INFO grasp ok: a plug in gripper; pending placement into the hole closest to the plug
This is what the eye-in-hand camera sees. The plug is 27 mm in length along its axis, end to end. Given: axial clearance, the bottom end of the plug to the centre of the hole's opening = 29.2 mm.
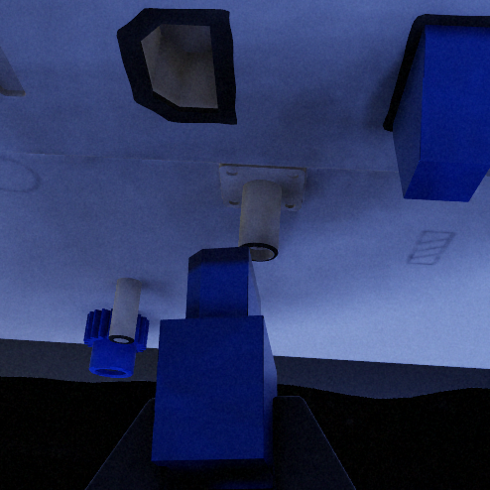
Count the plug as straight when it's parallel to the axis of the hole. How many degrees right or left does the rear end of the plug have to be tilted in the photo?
3° left.

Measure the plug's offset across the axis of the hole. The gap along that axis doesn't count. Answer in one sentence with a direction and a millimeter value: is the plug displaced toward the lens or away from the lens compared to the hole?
It is displaced 4.7 mm away from the lens.

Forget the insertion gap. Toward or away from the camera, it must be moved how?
Toward the camera

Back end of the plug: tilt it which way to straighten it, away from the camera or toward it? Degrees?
Away from the camera, 5°

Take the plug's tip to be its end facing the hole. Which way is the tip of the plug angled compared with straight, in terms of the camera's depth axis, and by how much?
Away from the camera, 5°

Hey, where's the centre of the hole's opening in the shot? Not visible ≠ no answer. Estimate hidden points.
(182, 71)

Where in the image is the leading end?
(226, 277)

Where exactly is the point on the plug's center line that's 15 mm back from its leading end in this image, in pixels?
(224, 383)

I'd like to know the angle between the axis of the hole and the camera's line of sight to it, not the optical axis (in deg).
51

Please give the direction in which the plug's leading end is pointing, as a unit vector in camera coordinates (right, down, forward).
[0.00, -0.91, 0.42]

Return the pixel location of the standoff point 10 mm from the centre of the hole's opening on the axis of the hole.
(174, 130)

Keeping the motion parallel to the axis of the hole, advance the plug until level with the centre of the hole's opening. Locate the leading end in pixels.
(241, 100)

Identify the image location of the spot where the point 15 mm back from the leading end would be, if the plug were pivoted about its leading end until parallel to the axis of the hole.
(217, 385)

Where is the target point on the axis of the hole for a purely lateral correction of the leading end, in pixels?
(158, 256)
